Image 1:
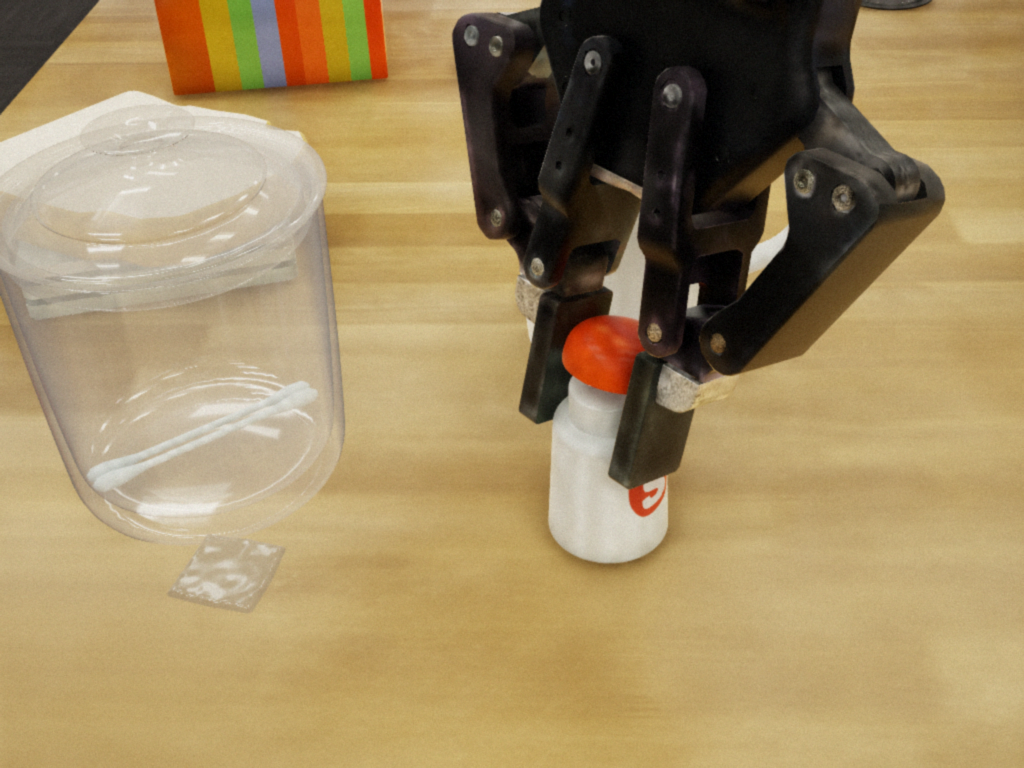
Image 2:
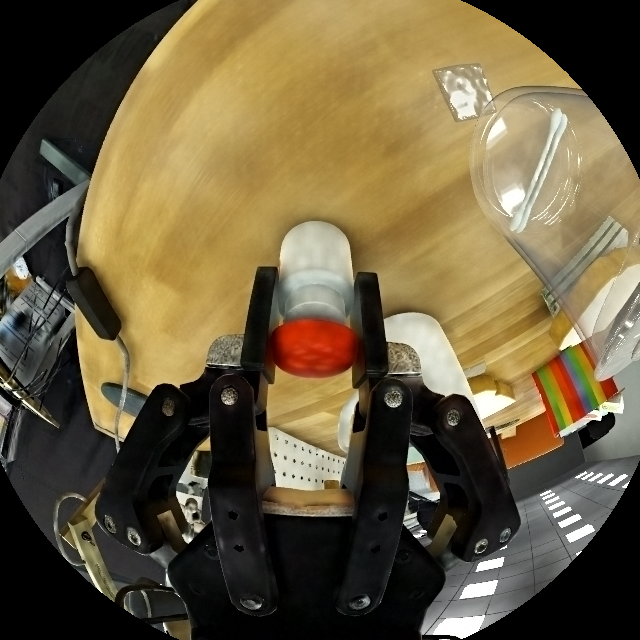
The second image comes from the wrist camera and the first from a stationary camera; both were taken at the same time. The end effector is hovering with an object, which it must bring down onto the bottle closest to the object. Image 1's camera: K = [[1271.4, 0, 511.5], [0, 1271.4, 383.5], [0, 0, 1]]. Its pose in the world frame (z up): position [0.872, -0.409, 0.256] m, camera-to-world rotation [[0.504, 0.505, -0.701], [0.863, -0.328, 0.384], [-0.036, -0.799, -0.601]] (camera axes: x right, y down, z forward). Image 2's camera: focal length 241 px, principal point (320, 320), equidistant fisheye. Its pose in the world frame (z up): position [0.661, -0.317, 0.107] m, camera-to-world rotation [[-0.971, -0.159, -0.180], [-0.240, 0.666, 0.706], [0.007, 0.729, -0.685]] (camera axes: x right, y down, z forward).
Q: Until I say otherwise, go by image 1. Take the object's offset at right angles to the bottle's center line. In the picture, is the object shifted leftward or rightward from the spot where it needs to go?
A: It's shifted rightward.

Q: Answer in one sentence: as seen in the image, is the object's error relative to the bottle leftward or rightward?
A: Its error is rightward.
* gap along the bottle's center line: 4.0 mm
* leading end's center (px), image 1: (616, 368)
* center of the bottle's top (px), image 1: (609, 384)

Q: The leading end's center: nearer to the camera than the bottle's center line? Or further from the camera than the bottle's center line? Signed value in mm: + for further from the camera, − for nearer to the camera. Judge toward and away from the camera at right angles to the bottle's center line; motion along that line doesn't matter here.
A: 1.7

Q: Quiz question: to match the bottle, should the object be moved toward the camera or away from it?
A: Toward it
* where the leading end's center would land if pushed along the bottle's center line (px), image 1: (616, 380)
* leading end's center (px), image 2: (314, 339)
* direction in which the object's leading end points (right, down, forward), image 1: [-0.15, 0.87, 0.47]
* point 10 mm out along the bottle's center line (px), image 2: (314, 349)
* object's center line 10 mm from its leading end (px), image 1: (623, 335)
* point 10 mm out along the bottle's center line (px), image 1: (610, 353)

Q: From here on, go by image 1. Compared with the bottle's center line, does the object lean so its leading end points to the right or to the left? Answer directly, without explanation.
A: left

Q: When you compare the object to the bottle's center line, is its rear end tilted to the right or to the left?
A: right

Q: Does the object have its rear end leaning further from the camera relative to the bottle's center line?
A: yes

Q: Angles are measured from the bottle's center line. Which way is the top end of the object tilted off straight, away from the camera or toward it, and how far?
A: Away from the camera, 9 degrees
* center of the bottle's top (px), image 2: (314, 326)
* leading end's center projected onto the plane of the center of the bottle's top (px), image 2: (314, 331)
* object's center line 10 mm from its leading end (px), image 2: (313, 367)

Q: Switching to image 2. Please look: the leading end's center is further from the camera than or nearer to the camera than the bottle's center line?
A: further
